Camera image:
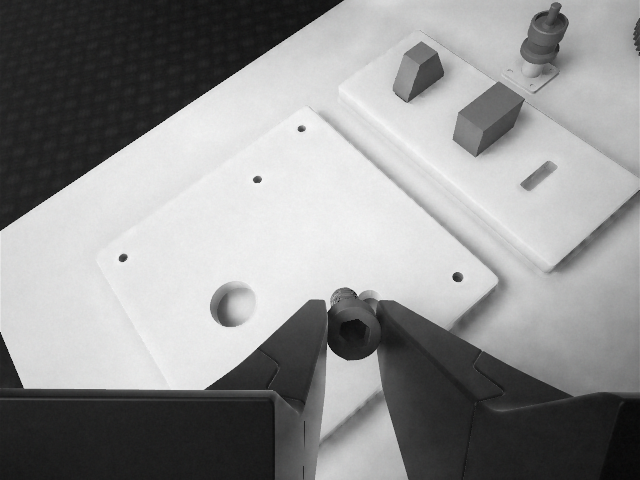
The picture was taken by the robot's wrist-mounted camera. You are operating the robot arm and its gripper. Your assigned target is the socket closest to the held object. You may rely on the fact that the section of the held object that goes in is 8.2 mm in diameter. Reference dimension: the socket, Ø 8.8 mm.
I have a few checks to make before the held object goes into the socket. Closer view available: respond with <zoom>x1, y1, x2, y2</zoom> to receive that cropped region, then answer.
<zoom>260, 190, 470, 400</zoom>
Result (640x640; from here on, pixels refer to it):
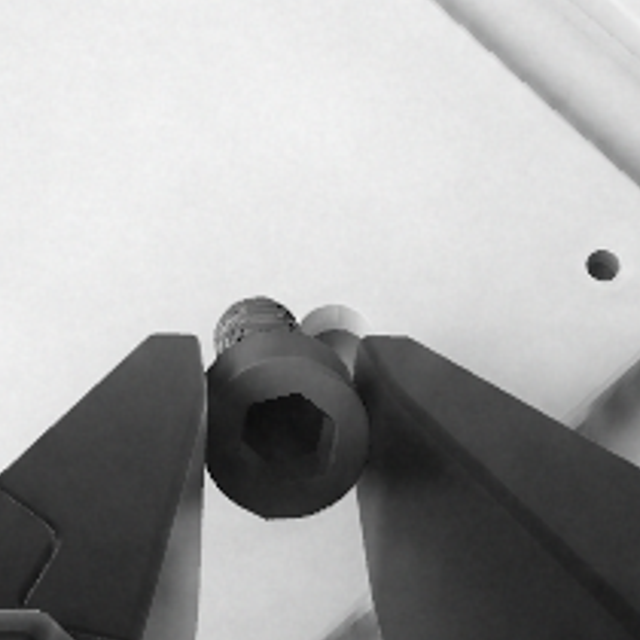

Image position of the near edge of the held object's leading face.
x=262, y=378

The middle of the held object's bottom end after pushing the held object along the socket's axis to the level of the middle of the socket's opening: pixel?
x=274, y=402

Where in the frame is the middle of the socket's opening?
x=334, y=342

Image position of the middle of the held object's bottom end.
x=256, y=337

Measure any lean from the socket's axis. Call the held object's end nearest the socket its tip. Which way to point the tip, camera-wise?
Toward the camera.

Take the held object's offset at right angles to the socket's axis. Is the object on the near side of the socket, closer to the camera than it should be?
Yes

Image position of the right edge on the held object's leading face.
x=299, y=328

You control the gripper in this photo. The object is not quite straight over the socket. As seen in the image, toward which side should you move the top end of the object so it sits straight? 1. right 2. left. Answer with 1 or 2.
2

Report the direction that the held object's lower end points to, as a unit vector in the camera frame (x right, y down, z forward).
[-0.03, -0.14, 0.99]

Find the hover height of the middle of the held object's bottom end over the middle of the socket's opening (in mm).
24.8 mm

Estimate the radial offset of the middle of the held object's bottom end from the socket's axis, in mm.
9.7 mm
